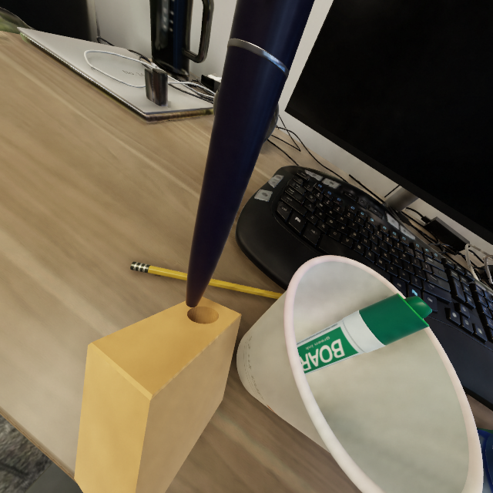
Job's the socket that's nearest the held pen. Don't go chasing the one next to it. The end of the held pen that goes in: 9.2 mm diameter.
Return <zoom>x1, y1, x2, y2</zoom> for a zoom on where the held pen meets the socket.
<zoom>120, 210, 250, 340</zoom>
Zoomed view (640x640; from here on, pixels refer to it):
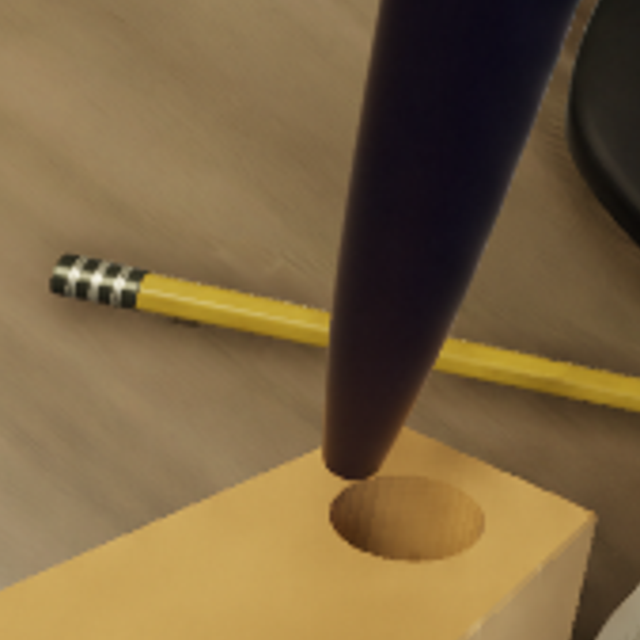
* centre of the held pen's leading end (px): (354, 452)
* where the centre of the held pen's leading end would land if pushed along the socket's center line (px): (339, 535)
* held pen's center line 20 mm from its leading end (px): (400, 287)
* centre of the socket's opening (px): (409, 514)

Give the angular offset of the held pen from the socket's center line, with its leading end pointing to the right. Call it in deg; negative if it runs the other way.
-4

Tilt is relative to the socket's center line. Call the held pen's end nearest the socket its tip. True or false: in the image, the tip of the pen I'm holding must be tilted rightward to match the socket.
True

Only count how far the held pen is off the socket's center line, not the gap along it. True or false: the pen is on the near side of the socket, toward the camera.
True

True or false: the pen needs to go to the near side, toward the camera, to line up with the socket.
False
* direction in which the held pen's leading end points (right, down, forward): [-0.34, 0.75, 0.57]

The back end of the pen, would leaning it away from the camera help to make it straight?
Yes
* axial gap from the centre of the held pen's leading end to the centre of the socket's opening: 7.4 mm
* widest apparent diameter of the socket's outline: 156 px
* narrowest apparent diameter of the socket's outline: 86 px
